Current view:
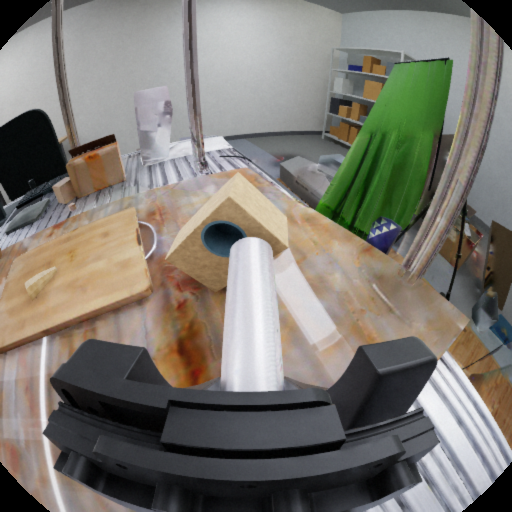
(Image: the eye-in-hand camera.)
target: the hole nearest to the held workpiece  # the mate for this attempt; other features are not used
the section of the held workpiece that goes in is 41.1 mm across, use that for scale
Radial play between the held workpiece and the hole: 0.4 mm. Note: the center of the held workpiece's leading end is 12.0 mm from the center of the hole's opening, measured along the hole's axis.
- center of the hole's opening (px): (224, 240)
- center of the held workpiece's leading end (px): (251, 252)
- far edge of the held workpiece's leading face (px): (247, 266)
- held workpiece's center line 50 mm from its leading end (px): (251, 295)
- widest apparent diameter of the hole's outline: 41 px
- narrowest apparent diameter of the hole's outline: 31 px
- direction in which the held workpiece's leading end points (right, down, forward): [-0.02, -0.71, 0.71]
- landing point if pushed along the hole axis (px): (252, 244)

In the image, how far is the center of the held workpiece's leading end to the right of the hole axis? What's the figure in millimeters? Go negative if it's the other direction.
29
